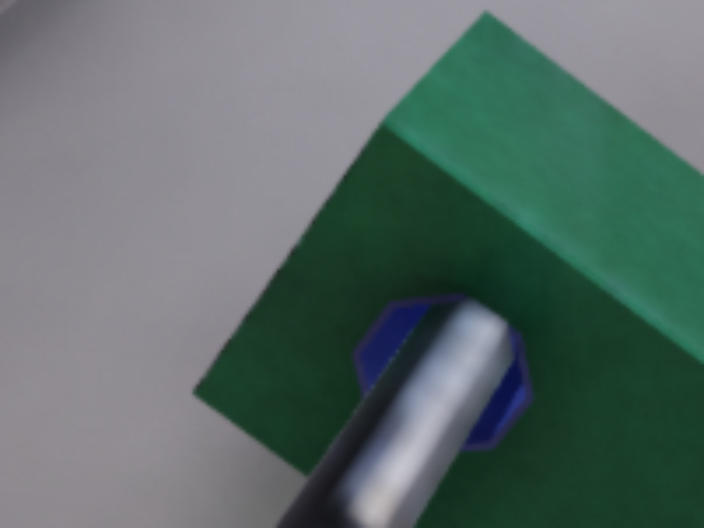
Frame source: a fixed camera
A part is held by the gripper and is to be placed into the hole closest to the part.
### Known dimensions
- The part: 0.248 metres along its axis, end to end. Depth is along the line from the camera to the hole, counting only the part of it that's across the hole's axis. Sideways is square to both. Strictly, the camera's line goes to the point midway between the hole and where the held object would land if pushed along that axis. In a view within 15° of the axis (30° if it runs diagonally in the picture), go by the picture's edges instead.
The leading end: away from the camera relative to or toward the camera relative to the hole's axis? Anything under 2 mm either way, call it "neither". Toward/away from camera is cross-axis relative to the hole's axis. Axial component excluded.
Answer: Toward
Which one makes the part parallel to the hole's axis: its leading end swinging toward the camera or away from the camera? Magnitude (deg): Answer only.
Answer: Away, 1°
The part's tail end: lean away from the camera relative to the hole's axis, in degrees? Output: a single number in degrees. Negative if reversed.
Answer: +1
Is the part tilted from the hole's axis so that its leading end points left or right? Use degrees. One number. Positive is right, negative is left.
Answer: 0
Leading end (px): [463, 343]
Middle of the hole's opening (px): [442, 375]
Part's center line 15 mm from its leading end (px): [399, 442]
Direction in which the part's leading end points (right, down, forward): [0.24, -0.43, 0.87]
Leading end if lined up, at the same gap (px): [437, 383]
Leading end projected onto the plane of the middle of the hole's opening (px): [468, 336]
